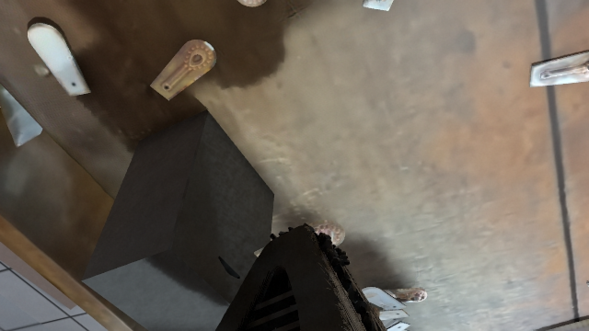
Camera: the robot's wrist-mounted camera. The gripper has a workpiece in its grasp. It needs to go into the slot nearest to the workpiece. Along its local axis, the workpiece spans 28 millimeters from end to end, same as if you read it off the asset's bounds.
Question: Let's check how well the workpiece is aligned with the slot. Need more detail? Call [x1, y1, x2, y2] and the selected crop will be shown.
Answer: [180, 101, 410, 331]
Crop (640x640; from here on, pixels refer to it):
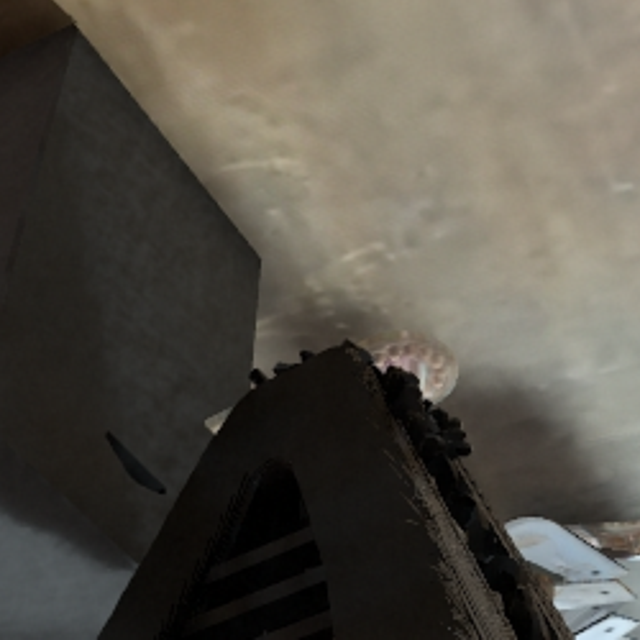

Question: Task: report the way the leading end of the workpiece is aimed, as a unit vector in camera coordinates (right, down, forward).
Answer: [-0.84, 0.40, 0.38]

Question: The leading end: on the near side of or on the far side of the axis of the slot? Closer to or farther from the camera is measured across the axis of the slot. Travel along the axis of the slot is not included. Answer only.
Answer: near side

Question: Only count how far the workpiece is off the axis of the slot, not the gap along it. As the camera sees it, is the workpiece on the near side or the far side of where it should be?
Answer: the near side

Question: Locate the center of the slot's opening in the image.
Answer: [135, 469]

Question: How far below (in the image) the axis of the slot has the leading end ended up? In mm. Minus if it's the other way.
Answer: 0

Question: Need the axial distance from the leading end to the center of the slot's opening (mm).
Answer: 13 mm

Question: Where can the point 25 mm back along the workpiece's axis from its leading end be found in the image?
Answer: [425, 364]

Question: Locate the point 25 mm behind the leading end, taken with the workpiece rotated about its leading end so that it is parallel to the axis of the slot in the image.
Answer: [434, 376]

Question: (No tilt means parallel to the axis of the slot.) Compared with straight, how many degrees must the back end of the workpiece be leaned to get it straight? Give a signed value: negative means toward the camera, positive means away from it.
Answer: +3°

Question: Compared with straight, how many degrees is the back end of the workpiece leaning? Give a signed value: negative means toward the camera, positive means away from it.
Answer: -3°

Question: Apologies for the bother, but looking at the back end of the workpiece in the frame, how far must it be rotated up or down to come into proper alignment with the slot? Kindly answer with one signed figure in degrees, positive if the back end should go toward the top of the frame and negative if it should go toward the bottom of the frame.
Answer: -3°

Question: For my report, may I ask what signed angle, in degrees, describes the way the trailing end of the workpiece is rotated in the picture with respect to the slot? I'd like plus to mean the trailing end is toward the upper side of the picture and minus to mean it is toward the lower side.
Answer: +3°

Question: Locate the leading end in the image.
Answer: [227, 443]

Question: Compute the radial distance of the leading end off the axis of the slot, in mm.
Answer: 2 mm
